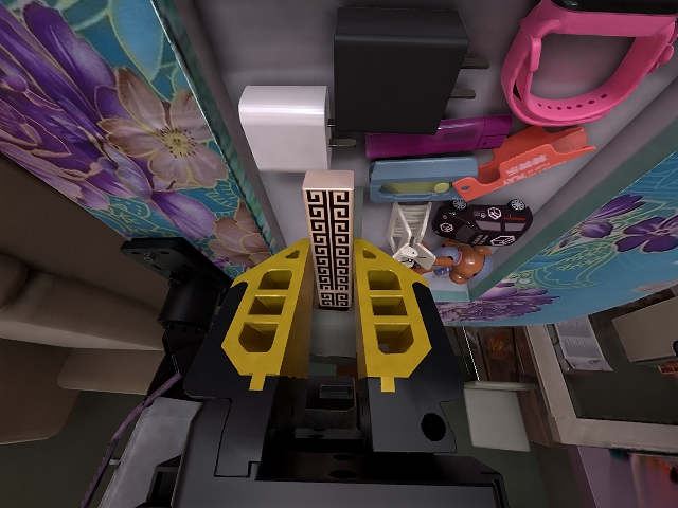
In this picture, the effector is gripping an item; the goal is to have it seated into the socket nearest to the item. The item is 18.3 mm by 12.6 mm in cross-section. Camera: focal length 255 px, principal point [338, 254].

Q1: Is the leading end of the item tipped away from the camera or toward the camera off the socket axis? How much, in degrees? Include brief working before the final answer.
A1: Leading end at [335, 298]
50 mm back along its center line: [332, 238]
If it were straight, that would be at [331, 258]
The difference has a component of 21.4 px away from the camera
At about 2.0 px/mm, that's 21.4 / 2.0 = 10.7 mm
Its tail end leans asin(10.7 / 50) = 12° that way, so its leading end points toward the camera
=> 12 deg toward

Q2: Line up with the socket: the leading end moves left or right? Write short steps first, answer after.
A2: Leading end at [335, 298], socket at [332, 297]
Gap along the axis ≈ 3.2 mm
Pushed straight in, it lands at [335, 299]
Its miss has a component of 3.5 px right
Scale that way ≈ 1.66 px/mm
Offset = 3.5 / 1.66 = 2.1 mm
=> Left

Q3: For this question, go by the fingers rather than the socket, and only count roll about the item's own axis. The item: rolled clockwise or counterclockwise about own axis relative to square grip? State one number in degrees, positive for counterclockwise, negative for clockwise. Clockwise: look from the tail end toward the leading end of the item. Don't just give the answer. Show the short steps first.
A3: Across its leading end, its midline runs from [320, 297] to [350, 298]
Square in the fingers, that would run from [320, 298] to [350, 298]
So it's rolled about 2° clockwise
=> -2

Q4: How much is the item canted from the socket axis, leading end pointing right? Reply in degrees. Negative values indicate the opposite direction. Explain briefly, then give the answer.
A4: Leading end at [335, 298]
50 mm back along its center line: [332, 238]
If it were straight, that would be at [331, 258]
The difference has a component of 2.8 px right
At about 2.32 px/mm, that's 2.8 / 2.32 = 1.2 mm
Its tail end leans asin(1.2 / 50) = 1° that way, so its leading end points left
=> -1
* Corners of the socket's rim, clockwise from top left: [316, 284], [350, 287], [348, 311], [313, 308]
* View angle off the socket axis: 19 deg
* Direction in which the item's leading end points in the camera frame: [0.02, 0.66, 0.75]
